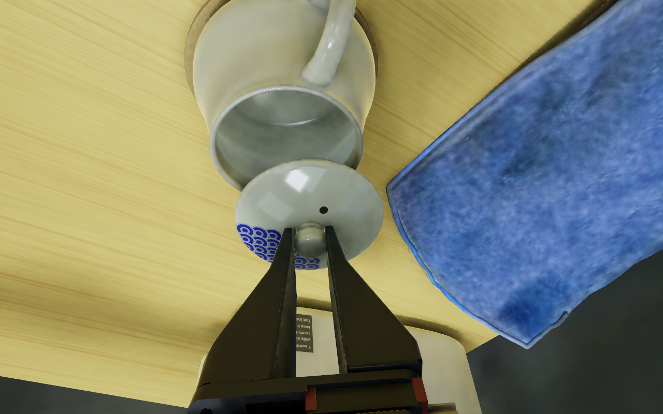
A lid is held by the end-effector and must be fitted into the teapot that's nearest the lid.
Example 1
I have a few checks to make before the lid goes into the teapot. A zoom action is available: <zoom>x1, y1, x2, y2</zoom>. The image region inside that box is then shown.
<zoom>180, 0, 470, 290</zoom>
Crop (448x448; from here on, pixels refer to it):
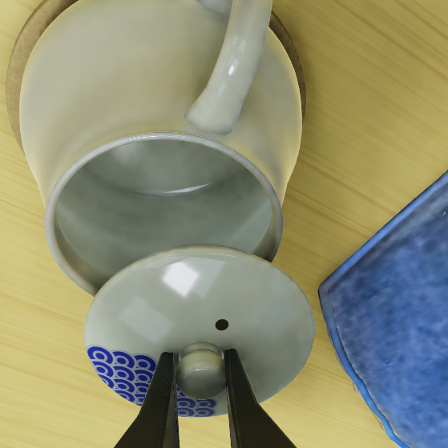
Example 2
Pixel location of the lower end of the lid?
(199, 313)
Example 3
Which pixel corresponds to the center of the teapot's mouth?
(165, 234)
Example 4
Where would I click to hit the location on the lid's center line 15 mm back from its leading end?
(200, 349)
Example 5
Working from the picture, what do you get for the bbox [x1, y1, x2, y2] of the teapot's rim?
[52, 142, 275, 309]
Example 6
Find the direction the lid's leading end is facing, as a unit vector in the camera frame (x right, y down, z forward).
[-0.06, -0.66, 0.75]
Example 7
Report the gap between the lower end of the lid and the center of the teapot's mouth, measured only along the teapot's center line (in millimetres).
3.7 mm
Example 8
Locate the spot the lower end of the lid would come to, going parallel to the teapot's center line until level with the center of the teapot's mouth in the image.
(198, 304)
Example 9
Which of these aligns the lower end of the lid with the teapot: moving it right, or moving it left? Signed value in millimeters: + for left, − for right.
8.4
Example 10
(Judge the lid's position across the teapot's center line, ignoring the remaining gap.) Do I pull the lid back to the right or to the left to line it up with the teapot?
left
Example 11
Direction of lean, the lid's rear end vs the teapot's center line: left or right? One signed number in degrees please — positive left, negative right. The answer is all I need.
1
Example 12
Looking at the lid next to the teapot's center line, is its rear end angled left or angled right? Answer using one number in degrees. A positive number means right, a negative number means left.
-1
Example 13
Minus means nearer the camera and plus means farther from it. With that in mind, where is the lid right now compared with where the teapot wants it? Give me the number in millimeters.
+27.2 mm
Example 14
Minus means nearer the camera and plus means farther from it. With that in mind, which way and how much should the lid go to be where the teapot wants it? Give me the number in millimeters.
-27.2 mm
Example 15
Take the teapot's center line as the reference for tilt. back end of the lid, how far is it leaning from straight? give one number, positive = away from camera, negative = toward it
-6°
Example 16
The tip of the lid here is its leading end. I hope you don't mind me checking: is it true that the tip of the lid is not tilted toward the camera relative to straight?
Yes
